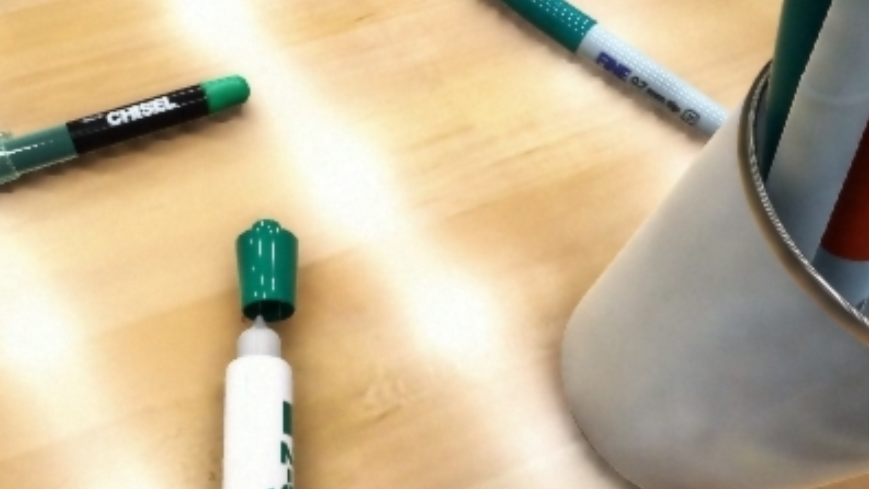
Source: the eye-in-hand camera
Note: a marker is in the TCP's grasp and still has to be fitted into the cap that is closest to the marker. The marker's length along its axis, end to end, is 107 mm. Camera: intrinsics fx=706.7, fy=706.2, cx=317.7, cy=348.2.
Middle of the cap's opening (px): [268, 311]
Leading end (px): [259, 315]
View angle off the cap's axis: 64.1°
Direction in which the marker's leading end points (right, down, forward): [-0.03, -0.92, 0.40]
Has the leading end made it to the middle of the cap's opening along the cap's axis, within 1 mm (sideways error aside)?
Yes
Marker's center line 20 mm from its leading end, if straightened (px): [260, 383]
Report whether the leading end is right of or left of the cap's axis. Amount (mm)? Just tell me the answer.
3 mm left
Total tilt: 1.5°
